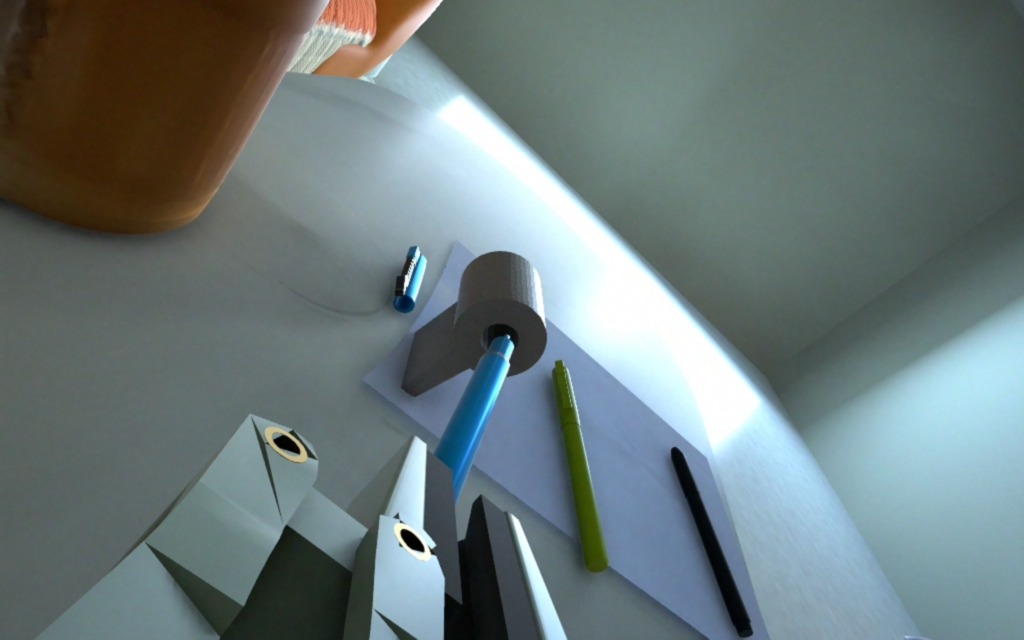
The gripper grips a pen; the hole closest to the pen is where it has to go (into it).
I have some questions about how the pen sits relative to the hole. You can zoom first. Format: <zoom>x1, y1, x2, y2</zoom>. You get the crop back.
<zoom>430, 240, 630, 440</zoom>
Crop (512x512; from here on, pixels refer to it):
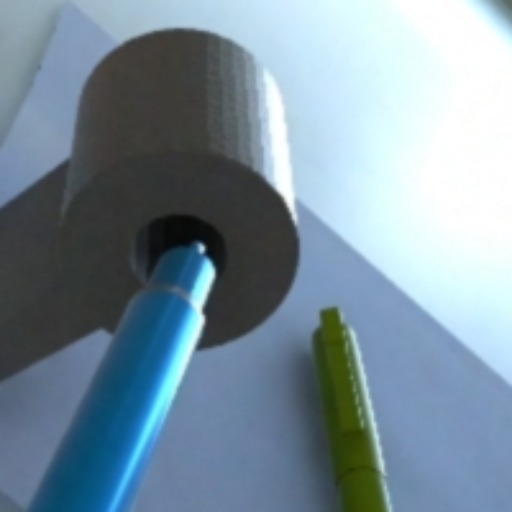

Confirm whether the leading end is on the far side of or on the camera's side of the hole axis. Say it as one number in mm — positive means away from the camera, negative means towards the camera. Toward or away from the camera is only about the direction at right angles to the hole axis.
-9.2

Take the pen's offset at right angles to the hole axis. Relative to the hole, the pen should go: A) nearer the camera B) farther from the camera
B

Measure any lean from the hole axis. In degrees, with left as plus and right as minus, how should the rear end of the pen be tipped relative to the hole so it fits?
-12°

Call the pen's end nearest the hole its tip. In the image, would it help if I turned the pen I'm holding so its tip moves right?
No

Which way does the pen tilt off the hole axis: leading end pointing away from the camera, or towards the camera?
Away

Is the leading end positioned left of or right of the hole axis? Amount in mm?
Right, 3.1 mm

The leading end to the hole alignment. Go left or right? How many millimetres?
Left, 3.1 mm
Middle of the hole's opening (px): [178, 256]
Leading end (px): [197, 246]
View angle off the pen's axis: 29°
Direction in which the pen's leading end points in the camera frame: [0.19, -0.42, 0.89]

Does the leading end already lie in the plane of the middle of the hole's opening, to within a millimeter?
No
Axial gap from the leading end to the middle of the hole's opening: 11.2 mm
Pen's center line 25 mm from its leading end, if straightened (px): [198, 341]
